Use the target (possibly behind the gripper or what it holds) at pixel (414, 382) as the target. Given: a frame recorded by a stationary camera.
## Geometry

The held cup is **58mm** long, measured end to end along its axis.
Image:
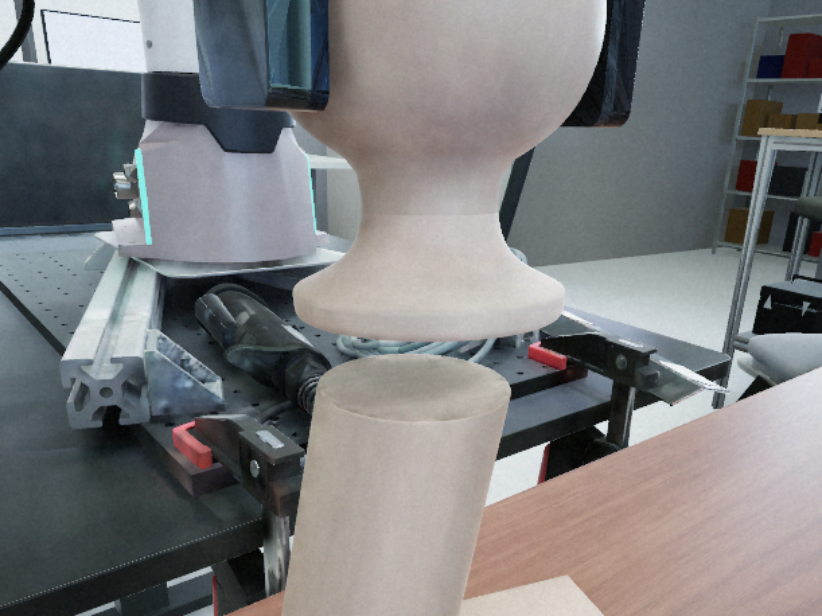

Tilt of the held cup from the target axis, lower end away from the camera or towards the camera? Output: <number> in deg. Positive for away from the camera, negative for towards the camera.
-3
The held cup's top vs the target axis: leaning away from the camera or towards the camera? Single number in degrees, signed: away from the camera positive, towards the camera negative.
+3
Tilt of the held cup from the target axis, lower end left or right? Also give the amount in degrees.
Right, 2°
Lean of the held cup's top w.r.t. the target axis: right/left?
Left
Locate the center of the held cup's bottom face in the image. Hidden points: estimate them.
(430, 311)
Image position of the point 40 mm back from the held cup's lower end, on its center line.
(428, 27)
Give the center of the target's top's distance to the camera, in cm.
11.2 cm
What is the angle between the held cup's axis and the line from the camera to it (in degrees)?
78°
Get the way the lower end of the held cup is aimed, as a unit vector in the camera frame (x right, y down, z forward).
[-0.01, 0.95, 0.31]
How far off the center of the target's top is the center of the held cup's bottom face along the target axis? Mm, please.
12 mm
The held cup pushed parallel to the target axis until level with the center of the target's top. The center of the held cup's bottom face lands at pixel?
(428, 384)
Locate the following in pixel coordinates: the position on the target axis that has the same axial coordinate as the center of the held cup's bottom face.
(416, 310)
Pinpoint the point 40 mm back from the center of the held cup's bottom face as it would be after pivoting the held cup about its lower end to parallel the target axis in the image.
(440, 25)
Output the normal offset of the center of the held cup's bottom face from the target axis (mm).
2 mm
